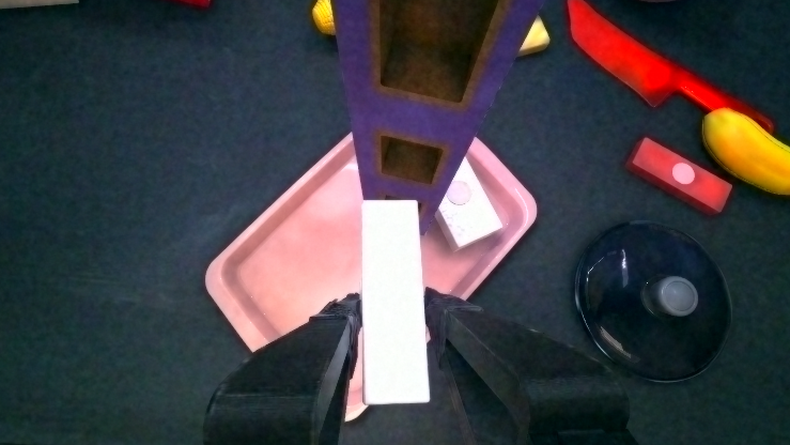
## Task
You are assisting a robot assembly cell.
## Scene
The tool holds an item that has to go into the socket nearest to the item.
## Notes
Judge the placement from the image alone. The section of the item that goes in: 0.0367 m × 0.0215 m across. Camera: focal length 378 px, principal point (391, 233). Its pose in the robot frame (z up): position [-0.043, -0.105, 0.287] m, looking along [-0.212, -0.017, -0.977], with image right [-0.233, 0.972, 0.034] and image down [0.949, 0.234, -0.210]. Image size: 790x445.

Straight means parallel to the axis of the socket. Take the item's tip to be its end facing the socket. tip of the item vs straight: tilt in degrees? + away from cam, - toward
+9°
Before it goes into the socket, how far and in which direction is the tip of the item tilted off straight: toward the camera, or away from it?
9° away from the camera
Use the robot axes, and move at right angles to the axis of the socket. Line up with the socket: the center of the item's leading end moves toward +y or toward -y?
+y
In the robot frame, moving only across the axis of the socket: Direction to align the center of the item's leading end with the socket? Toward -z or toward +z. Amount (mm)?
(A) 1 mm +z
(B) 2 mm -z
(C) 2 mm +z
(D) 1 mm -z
C
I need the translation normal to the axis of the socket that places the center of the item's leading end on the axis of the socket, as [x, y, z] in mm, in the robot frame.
[0.0, 3.1, 2.2]
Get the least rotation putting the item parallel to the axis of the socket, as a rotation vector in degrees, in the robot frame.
[0, 9, -15]
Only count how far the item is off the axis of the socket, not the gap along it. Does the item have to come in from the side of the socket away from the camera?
Yes
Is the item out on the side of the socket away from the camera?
Yes
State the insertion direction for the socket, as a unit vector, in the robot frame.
[-1.00, 0.00, 0.00]
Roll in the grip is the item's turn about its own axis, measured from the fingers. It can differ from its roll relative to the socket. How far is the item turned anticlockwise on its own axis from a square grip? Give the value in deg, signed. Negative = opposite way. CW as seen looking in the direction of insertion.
1
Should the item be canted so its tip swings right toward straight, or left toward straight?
Right
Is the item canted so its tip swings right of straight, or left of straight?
Left
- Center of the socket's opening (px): (408, 162)
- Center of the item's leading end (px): (387, 218)
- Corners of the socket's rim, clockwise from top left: (380, 134), (443, 149), (430, 184), (381, 173)
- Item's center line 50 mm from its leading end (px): (391, 340)
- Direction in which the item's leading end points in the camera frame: [-0.03, -0.94, 0.35]
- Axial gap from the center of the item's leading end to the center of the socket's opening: 26 mm
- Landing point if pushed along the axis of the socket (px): (401, 163)
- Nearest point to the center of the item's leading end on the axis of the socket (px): (395, 218)
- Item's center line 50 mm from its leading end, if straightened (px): (358, 337)
